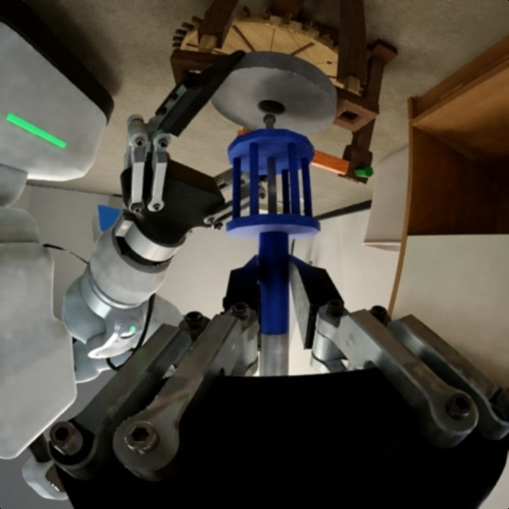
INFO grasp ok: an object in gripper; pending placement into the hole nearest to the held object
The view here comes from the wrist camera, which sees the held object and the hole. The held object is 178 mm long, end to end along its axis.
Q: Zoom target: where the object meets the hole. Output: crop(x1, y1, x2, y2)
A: crop(210, 70, 310, 170)
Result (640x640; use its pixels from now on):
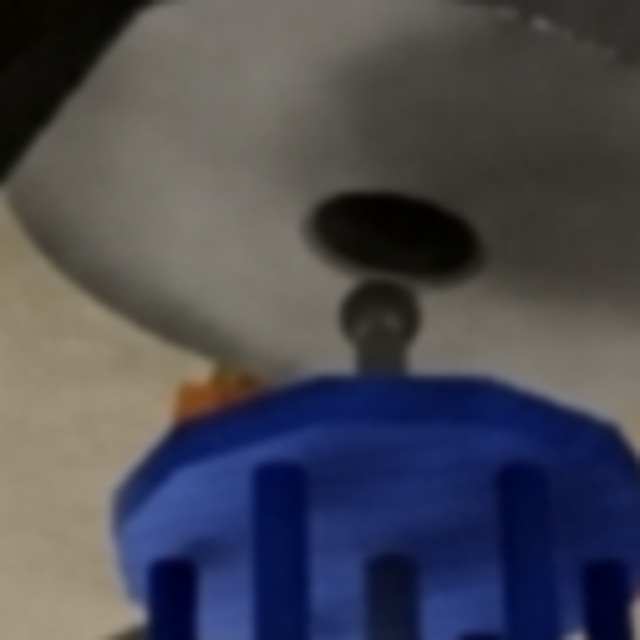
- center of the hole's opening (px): [393, 242]
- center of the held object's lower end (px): [378, 286]
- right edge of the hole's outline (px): [480, 261]
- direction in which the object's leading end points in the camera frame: [-0.01, -1.00, 0.08]
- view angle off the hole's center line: 58 deg
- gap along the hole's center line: 5 mm
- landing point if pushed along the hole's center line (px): [388, 242]
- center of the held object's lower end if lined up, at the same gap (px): [384, 286]
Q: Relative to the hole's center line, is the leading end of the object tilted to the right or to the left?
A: left
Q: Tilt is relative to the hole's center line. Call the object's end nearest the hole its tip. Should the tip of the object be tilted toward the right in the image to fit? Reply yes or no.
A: yes
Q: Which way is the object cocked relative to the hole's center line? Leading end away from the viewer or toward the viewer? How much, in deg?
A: away, 8 deg
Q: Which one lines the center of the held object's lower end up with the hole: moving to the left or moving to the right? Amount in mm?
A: 0 mm
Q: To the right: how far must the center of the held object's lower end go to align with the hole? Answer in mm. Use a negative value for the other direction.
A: 0
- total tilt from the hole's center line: 14 deg
